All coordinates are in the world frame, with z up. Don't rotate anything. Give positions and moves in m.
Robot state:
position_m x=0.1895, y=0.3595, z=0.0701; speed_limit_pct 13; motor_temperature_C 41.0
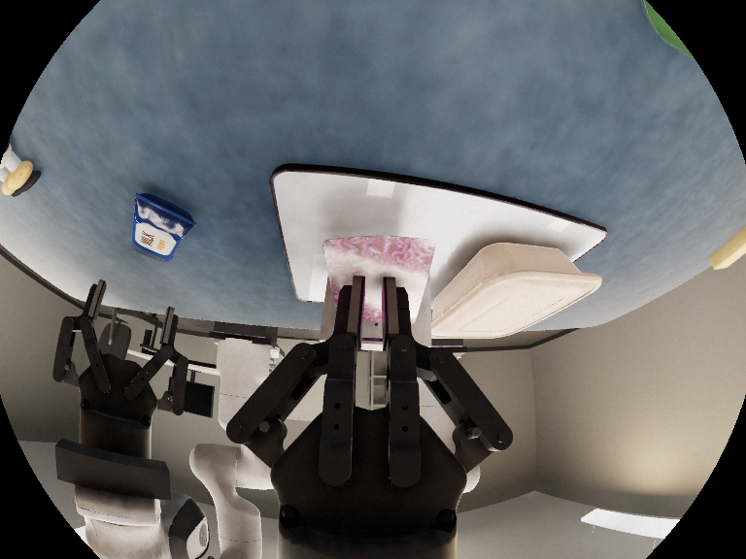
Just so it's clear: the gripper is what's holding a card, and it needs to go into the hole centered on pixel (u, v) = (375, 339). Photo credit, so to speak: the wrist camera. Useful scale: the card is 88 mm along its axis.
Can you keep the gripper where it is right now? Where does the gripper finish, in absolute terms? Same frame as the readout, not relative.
x=0.1895, y=0.3595, z=0.0701
